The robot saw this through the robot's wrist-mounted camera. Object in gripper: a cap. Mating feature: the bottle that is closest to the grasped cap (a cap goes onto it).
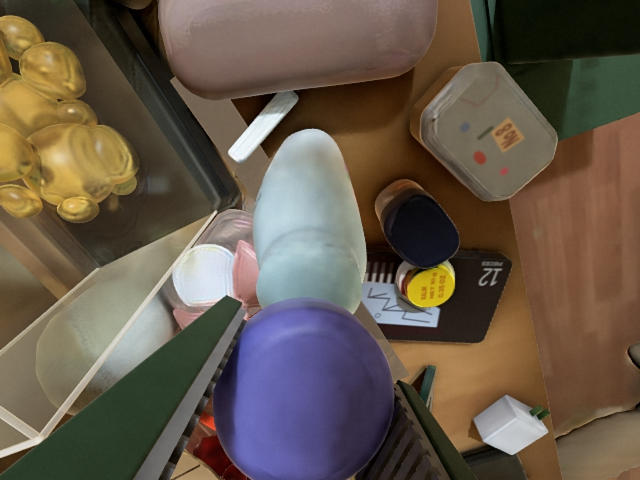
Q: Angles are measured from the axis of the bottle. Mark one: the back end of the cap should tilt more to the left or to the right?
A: left
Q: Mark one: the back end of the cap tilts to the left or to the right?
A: right
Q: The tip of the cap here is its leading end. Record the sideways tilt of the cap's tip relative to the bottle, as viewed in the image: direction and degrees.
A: Left, 4°
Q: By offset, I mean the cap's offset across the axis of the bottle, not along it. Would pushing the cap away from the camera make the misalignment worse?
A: Yes
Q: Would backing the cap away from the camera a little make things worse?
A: Yes
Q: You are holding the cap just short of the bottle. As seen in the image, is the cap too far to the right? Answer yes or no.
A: No
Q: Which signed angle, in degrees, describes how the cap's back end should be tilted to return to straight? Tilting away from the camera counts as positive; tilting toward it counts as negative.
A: +27°
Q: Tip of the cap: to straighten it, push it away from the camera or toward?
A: Toward
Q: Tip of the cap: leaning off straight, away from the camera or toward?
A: Away
